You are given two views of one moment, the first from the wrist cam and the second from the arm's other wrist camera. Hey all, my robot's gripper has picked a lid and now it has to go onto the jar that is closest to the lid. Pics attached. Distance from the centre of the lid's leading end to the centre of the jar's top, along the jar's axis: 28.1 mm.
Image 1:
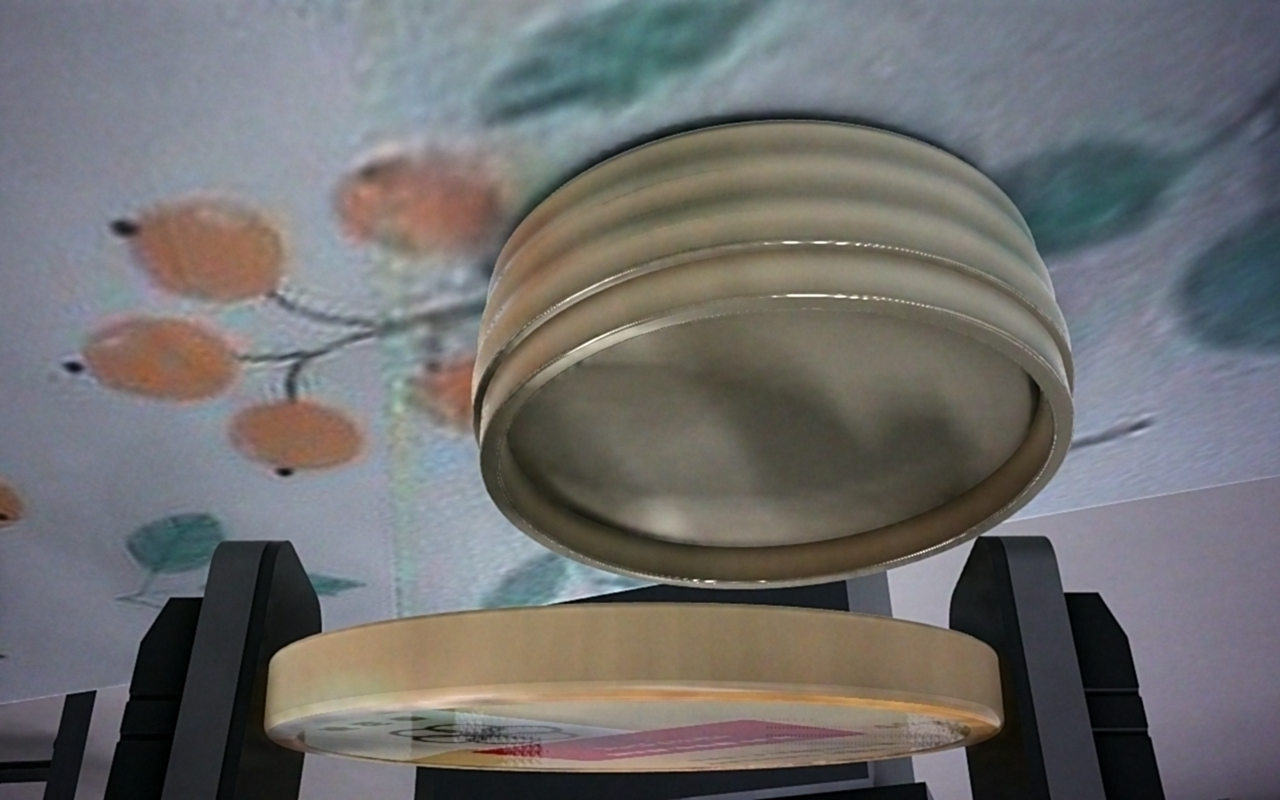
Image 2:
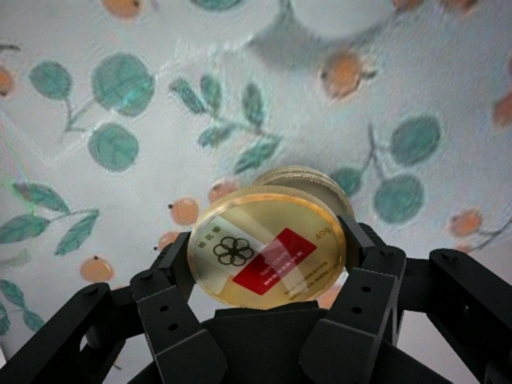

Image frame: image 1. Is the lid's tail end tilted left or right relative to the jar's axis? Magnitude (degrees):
Left, 2°
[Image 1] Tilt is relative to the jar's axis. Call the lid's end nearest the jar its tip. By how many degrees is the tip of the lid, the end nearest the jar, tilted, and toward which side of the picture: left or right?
2° to the right
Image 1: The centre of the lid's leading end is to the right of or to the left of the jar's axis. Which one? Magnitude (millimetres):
Left, 17 mm
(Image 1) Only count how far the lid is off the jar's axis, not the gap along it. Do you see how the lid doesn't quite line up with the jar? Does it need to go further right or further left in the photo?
It needs to go further right.
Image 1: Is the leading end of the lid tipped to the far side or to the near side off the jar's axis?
Near side
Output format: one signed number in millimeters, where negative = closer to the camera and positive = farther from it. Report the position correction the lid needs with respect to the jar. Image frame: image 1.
9
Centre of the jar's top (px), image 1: x=772, y=470
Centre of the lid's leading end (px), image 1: x=634, y=672
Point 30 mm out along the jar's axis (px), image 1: x=793, y=709
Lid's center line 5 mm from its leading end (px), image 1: x=634, y=720
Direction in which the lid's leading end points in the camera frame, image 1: [-0.01, -0.94, 0.35]
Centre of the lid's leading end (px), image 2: x=266, y=251
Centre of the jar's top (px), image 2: x=295, y=233
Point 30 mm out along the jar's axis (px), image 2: x=303, y=262
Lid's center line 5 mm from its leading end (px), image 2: x=267, y=258
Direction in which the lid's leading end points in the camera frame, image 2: [-0.02, -0.51, 0.86]
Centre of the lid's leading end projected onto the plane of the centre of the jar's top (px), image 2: x=264, y=225
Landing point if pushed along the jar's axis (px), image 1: x=629, y=443
